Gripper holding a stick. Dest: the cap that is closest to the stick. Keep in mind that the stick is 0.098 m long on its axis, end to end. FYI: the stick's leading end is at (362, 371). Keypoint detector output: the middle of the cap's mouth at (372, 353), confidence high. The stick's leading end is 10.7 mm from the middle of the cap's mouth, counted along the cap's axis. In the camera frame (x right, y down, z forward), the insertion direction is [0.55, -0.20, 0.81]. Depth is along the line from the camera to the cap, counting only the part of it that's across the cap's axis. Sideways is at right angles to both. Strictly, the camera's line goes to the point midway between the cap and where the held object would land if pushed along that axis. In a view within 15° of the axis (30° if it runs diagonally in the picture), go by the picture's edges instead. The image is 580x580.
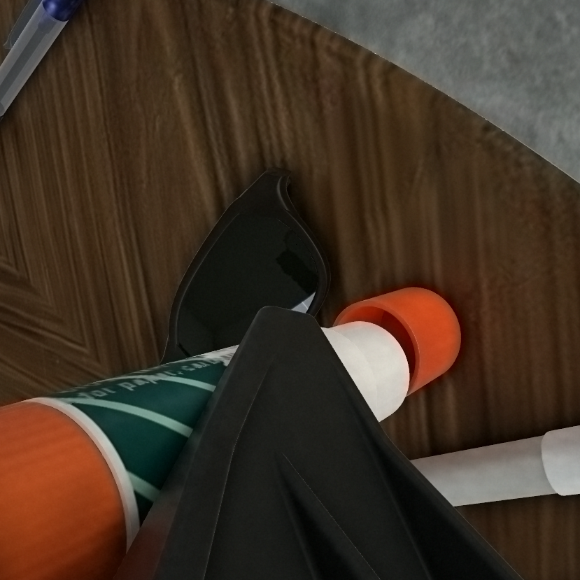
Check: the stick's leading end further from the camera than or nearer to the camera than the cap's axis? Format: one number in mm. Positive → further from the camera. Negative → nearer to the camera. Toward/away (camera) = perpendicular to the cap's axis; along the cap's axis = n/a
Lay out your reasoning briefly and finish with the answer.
Leading end at (362, 371), cap at (372, 353)
Gap along the axis ≈ 10.7 mm
Pushed straight in, it lands at (386, 360)
Its miss has a component of 9.9 px nearer to the camera
Scale that way ≈ 3.33 px/mm
Offset = 9.9 / 3.33 = 3.0 mm
So: -3.0
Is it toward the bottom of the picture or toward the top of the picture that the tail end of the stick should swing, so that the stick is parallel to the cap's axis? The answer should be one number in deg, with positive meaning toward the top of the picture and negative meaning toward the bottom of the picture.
-1
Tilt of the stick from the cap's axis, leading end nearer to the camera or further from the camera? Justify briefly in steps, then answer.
If it were straight, the stick would be seen about 37° from end-on
It's seen about 30° from end-on
Its tail end leans 37 - 30 = 7° nearer to the camera, so its leading end points further from the camera
So: Further
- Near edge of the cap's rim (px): (410, 335)
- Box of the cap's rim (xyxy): [332, 306, 415, 400]
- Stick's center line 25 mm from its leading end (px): (304, 397)
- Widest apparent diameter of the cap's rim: 97 px
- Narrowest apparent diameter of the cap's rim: 78 px
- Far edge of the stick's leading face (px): (324, 389)
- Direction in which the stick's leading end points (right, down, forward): [0.47, -0.14, 0.87]
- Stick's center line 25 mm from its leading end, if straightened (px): (294, 404)
